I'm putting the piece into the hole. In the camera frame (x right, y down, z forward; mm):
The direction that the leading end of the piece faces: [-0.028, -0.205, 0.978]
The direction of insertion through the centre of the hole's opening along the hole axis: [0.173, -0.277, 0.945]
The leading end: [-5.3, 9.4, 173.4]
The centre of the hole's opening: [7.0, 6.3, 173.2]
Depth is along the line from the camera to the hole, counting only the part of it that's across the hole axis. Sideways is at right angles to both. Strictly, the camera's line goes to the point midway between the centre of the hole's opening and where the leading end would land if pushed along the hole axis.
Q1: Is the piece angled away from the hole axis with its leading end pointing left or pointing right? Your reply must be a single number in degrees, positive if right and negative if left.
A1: -8
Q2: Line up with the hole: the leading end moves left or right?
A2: right
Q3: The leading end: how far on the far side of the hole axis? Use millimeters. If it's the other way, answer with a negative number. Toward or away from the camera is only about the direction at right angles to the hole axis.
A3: 8.0
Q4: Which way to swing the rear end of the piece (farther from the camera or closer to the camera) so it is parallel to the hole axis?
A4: farther
